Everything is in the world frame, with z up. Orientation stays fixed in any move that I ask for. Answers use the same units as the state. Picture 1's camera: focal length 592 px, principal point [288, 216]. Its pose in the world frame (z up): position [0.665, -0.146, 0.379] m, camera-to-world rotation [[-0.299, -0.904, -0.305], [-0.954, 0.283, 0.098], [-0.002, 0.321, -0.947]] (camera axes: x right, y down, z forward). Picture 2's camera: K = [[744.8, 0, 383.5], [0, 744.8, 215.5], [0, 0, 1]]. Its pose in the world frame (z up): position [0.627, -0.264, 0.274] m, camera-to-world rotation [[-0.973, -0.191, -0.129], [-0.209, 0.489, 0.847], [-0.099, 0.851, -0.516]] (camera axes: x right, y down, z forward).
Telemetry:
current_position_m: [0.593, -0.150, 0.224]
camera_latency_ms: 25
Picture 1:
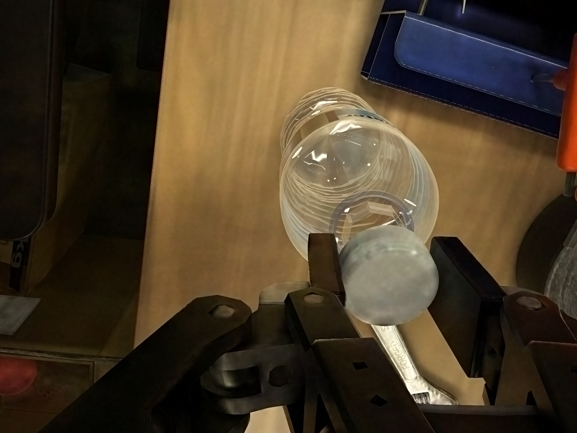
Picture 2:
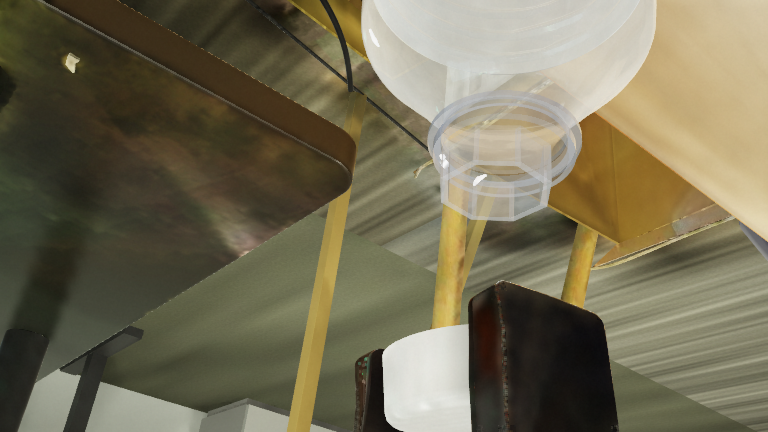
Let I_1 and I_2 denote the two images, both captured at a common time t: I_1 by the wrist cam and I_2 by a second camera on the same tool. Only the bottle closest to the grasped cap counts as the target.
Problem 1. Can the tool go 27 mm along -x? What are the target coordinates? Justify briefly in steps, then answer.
Now at [0.593, -0.150, 0.224]
Move by [-0.027, 0.000, 0.000]
x: 0.593 - 0.027 = 0.566
y: -0.150 + 0.000 = -0.150
z: 0.224 + 0.000 = 0.224
Final answer: [0.566, -0.150, 0.224]
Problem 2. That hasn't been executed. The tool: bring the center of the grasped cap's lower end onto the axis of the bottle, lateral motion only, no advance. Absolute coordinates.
[0.588, -0.151, 0.224]
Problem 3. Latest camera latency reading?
25 ms
